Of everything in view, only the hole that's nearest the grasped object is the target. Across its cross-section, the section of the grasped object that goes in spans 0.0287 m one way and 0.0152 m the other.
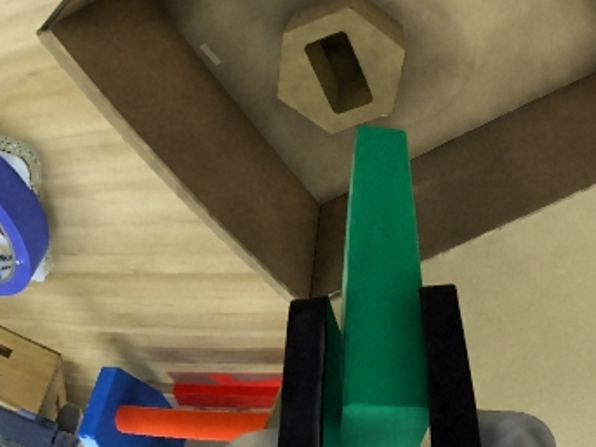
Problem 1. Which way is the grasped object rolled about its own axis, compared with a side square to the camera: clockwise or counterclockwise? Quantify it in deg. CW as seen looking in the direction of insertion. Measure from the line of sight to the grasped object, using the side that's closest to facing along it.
clockwise, 7°

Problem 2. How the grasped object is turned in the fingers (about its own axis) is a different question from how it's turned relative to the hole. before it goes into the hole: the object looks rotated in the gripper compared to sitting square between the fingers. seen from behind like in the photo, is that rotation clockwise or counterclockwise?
clockwise

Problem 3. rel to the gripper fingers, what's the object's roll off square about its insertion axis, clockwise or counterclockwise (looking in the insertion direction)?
clockwise

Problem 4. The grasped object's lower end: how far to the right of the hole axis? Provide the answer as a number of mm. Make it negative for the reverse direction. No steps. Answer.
14.5

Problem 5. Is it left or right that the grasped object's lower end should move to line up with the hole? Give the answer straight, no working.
left

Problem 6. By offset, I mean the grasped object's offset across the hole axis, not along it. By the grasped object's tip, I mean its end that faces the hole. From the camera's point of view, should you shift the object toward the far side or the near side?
The near side

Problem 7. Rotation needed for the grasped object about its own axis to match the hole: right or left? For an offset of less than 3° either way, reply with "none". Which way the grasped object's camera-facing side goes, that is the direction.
left

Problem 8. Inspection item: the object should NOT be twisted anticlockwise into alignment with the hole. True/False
False

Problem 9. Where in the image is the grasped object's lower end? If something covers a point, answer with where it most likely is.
(376, 167)

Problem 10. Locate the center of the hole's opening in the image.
(339, 74)

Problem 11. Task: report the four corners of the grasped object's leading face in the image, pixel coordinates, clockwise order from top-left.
(357, 124), (407, 129), (393, 205), (347, 201)

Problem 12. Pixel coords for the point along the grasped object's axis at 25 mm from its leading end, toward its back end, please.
(376, 217)

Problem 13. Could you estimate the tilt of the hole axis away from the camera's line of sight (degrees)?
22°

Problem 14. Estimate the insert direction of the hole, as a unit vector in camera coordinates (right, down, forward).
[-0.06, -0.63, 0.77]

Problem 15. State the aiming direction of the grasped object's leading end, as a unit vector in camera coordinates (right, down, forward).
[-0.05, -0.64, 0.77]

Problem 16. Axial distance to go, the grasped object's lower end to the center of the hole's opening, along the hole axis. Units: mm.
33.5 mm

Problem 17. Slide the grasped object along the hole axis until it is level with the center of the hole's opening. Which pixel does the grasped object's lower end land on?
(376, 118)

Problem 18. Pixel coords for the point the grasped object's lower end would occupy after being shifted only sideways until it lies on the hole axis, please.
(331, 115)

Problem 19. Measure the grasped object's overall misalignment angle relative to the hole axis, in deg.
1°
